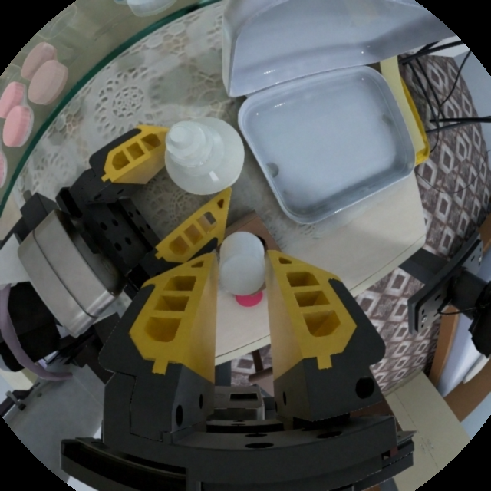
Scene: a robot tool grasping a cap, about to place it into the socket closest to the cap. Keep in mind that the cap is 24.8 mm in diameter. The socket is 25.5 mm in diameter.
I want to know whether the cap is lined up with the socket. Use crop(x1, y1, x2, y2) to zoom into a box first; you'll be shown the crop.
crop(150, 170, 290, 310)
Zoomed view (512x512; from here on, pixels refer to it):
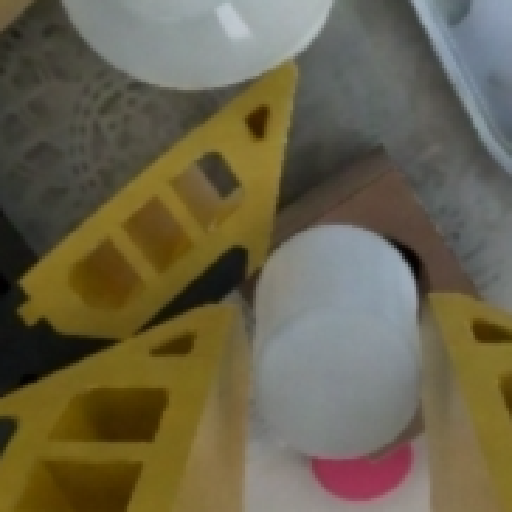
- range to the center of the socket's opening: 15.9 cm
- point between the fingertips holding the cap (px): (336, 331)
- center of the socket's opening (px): (371, 294)
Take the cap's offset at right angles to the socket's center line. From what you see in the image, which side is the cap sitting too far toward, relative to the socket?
The left
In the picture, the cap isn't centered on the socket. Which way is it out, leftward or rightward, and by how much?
Leftward, 6.5 mm
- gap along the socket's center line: 41.2 mm
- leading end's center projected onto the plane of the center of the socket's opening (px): (330, 234)
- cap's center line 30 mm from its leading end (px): (337, 387)
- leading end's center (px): (336, 303)
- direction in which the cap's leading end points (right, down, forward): [-0.02, -0.29, 0.96]
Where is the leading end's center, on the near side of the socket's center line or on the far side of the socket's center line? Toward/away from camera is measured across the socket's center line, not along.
near side
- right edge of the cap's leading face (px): (416, 290)
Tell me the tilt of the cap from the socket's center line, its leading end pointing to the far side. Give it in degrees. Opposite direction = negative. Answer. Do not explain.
1.1
